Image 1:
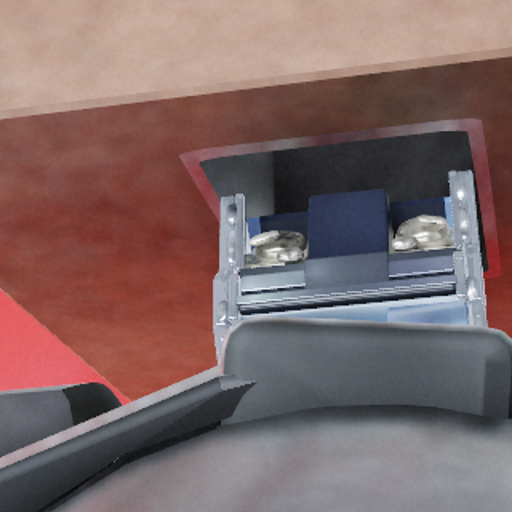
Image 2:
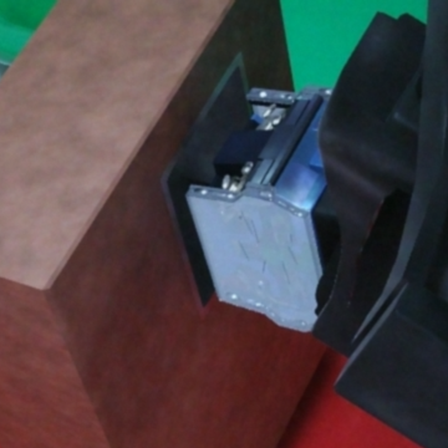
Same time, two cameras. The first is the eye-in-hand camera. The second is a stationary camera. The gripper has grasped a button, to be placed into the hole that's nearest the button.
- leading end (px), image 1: (362, 244)
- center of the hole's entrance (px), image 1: (359, 222)
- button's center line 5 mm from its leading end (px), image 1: (364, 281)
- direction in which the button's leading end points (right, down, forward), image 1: [-0.06, -0.92, 0.39]
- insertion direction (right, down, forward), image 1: [-0.05, -0.94, 0.33]
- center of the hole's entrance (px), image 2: (220, 190)
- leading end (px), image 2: (234, 195)
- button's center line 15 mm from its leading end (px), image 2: (306, 210)
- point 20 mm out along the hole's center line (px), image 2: (317, 216)
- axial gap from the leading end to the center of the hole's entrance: 3 mm
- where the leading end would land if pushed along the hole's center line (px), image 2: (221, 191)
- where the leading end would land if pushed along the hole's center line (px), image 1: (361, 224)
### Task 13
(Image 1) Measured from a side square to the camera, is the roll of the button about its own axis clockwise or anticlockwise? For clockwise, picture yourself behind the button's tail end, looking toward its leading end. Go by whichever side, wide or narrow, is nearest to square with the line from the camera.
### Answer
anticlockwise
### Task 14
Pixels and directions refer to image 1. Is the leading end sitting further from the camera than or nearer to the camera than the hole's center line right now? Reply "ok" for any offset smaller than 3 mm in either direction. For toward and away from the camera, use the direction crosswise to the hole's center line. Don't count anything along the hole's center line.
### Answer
ok
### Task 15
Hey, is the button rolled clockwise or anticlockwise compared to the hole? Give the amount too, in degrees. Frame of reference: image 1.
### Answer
clockwise, 2°
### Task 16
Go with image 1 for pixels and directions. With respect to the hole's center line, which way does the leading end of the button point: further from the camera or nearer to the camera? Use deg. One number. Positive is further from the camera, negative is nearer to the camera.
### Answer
4
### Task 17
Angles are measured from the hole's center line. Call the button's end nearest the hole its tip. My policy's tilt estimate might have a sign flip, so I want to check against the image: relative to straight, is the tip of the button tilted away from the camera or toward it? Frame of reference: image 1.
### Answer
The tip is tilted away from the camera.
